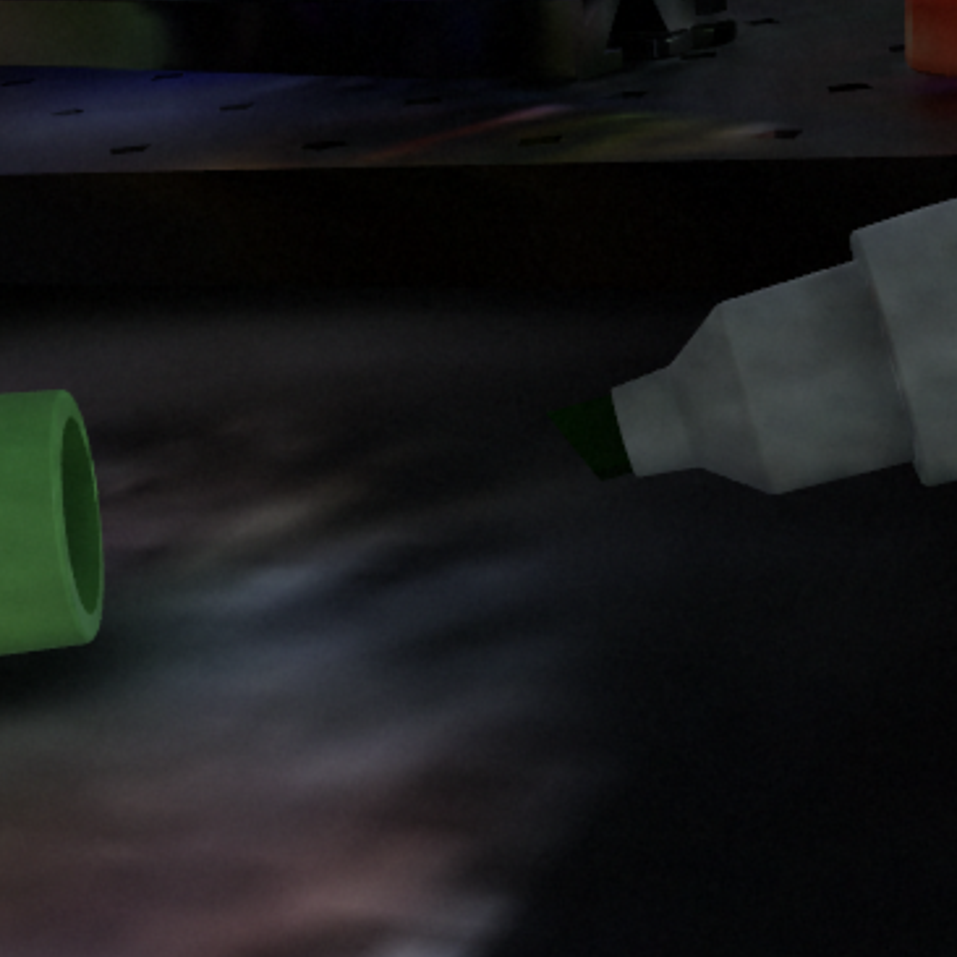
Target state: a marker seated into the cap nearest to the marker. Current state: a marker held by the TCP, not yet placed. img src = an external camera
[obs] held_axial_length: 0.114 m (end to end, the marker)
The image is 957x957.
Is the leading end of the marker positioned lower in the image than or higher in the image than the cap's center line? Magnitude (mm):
1 mm higher
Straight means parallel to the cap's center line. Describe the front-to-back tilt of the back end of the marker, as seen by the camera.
Leaning toward the camera
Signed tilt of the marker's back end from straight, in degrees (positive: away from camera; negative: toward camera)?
-8°
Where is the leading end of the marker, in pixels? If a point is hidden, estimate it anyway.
x=556, y=443
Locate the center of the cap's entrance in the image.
x=81, y=515
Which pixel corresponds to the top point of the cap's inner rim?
x=70, y=415
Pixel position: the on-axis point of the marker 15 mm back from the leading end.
x=782, y=379
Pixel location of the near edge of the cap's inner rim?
x=63, y=517
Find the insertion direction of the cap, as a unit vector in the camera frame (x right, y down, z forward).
[-0.99, 0.11, 0.09]
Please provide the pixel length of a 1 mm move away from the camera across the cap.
2.5
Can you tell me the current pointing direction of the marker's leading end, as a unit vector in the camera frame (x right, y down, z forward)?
[-0.94, 0.27, 0.22]
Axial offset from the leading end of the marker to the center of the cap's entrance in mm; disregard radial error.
32 mm
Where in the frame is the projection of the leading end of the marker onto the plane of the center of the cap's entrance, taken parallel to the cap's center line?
x=74, y=494
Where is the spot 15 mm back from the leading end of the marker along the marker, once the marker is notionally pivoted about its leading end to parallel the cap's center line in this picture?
x=788, y=418
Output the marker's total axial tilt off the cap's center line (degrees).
13
